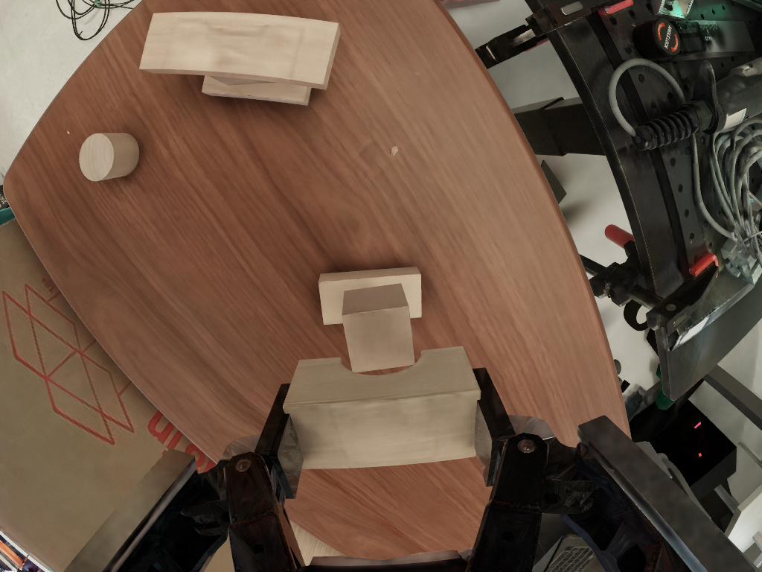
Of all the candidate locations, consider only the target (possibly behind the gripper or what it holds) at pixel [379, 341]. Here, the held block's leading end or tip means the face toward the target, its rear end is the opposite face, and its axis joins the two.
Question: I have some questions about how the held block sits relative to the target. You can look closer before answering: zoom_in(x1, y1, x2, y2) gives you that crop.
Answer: zoom_in(220, 250, 470, 500)
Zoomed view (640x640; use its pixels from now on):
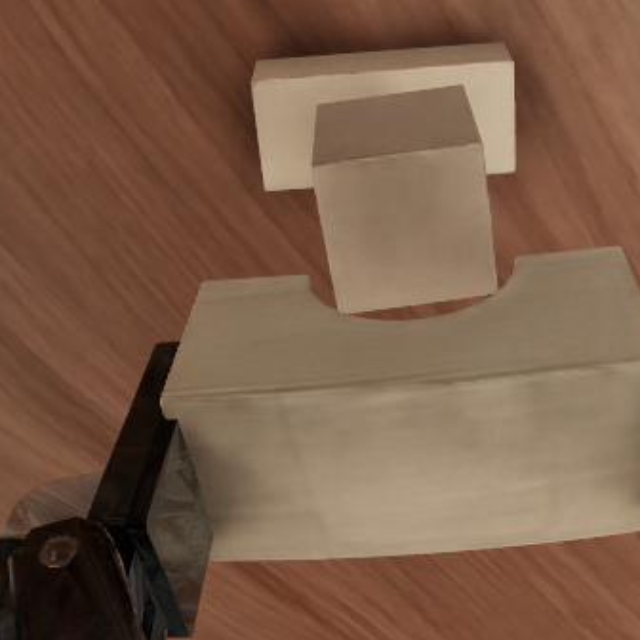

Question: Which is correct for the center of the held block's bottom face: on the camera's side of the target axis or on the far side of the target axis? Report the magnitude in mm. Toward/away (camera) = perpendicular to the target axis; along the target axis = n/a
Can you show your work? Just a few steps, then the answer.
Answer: Leading end at (418, 347), target at (408, 234)
Gap along the axis ≈ 26.1 mm
Pushed straight on, it lands at (408, 259)
Its miss has a component of 25.8 px away from the camera
Scale that way ≈ 5.02 px/mm
Offset = 25.8 / 5.02 = 5.1 mm
Answer: Far side, 5.1 mm

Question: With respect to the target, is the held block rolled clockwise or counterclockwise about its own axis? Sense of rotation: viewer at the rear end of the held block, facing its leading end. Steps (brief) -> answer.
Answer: Across its leading end, its midline runs from (220, 360) to (620, 327)
Matched to the target, that would run from (221, 365) to (620, 322)
So it's rolled about 2° clockwise
Answer: Clockwise

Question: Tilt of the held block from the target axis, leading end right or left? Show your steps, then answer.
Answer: Leading end at (418, 347)
20 mm back along its center line: (420, 432)
If it were straight, that would be at (429, 434)
The difference has a component of 8.4 px left
At about 7.59 px/mm, that's 8.4 / 7.59 = 1.1 mm
Its rear end leans asin(1.1 / 20) = 3° that way, so its leading end points right
Answer: Right

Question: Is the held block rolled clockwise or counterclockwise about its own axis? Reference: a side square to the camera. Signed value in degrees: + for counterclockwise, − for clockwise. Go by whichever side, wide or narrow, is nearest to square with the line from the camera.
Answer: +4

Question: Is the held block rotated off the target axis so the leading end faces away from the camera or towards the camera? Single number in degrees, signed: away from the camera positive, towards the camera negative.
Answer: +1

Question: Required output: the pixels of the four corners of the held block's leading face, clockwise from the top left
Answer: (201, 279), (620, 243), (619, 402), (238, 433)

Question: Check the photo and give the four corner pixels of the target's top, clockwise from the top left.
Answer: (307, 166), (485, 141), (500, 295), (337, 317)

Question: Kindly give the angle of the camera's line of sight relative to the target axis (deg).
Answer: 29°
